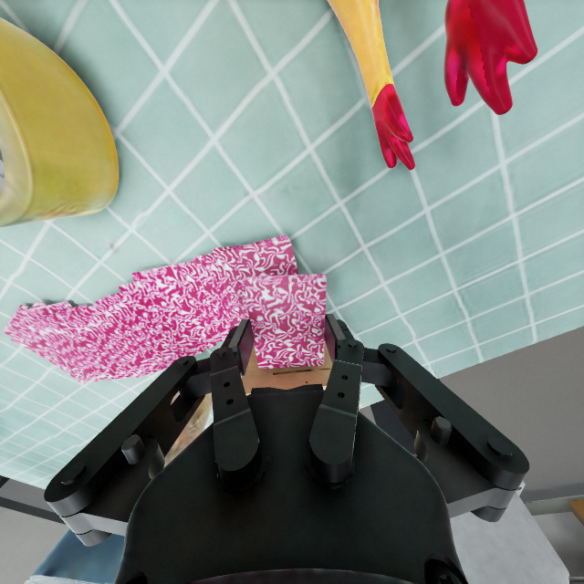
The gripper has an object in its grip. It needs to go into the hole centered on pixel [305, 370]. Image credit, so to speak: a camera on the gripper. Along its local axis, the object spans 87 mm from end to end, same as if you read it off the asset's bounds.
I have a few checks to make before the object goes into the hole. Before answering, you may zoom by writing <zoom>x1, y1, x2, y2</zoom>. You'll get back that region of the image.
<zoom>220, 250, 390, 420</zoom>
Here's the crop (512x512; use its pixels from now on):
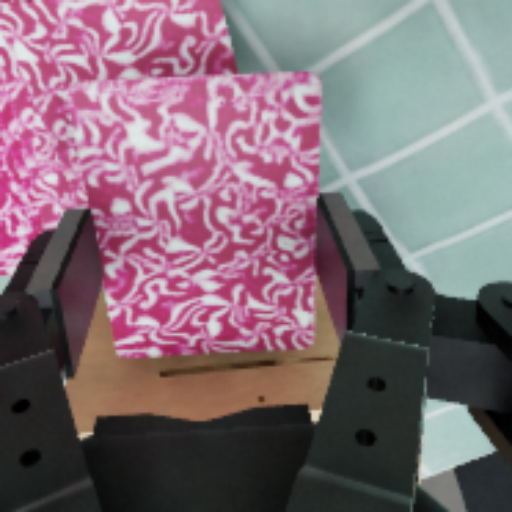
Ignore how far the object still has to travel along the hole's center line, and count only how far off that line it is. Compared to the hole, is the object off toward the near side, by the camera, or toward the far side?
Toward the far side, 3.6 mm.
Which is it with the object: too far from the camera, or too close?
Too far from the camera, 3.6 mm.
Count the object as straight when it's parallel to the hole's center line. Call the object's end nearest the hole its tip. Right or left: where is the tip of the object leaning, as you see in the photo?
left
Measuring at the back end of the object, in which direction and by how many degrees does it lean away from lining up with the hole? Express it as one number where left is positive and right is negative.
-4.1°
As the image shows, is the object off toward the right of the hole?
No
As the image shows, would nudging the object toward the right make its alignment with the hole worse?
No
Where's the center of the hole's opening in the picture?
(257, 363)
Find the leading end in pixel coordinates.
(215, 353)
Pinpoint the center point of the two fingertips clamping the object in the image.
(206, 237)
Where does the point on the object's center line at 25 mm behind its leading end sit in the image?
(209, 288)
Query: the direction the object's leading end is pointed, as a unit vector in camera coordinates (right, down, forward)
[0.06, 0.88, 0.47]
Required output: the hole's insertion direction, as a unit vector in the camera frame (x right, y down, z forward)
[0.13, 0.87, 0.48]
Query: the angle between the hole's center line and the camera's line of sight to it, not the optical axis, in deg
39.2
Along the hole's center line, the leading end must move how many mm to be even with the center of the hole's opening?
3.0 mm
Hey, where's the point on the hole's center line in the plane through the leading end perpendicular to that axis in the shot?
(256, 356)
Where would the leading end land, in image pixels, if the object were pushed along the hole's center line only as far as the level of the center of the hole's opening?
(216, 360)
